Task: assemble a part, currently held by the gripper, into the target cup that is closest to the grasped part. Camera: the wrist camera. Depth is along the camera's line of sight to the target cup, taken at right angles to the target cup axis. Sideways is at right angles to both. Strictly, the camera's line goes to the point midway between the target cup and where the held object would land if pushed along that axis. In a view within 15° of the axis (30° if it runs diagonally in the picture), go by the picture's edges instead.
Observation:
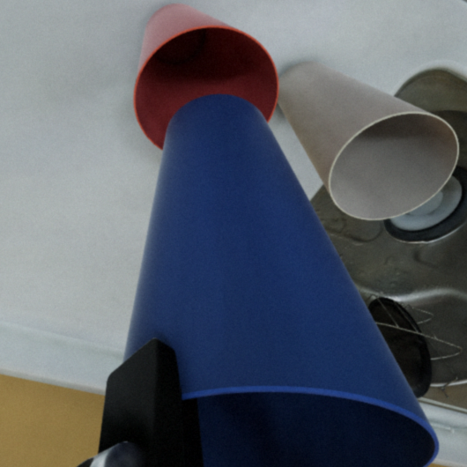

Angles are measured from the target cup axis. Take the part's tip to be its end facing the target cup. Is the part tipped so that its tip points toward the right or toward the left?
Its tip points toward the right.
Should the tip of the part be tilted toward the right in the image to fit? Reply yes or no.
no
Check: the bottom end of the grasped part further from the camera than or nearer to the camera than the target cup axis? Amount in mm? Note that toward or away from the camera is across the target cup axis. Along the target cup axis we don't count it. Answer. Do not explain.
Further, 16.3 mm
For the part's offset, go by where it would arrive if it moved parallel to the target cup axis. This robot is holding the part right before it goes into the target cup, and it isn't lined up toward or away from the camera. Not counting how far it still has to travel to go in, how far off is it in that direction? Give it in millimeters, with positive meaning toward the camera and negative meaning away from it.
-16.3 mm
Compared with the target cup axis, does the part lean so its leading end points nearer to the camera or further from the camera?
Nearer
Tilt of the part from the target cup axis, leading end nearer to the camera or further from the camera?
Nearer
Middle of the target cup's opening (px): (206, 98)
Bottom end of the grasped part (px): (215, 134)
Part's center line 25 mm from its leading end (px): (219, 161)
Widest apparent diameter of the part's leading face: 99 px
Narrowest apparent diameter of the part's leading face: 77 px
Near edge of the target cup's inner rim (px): (177, 35)
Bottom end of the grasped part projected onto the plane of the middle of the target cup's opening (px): (210, 121)
